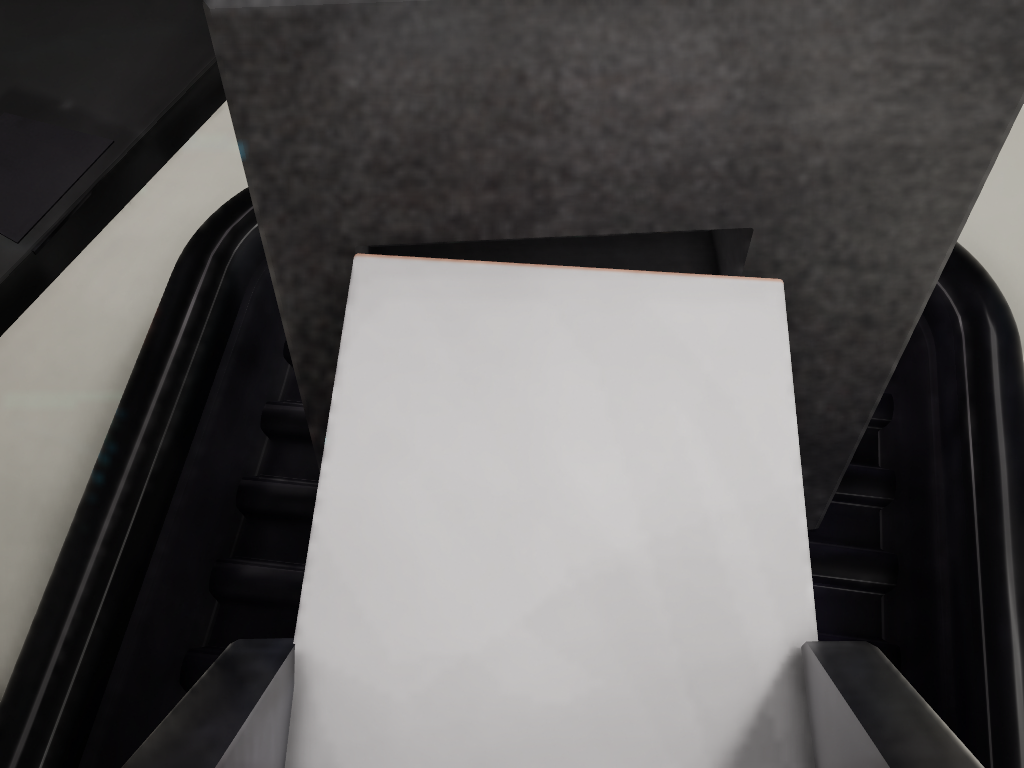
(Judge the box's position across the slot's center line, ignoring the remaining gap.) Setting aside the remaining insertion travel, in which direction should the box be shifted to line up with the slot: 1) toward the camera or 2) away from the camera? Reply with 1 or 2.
2

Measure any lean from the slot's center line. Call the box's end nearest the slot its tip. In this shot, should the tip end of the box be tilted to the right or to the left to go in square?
It should be tilted to the left.

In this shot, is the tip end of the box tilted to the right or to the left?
It's tilted to the right.

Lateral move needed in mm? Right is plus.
-0.9 mm

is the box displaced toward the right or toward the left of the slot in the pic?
toward the right
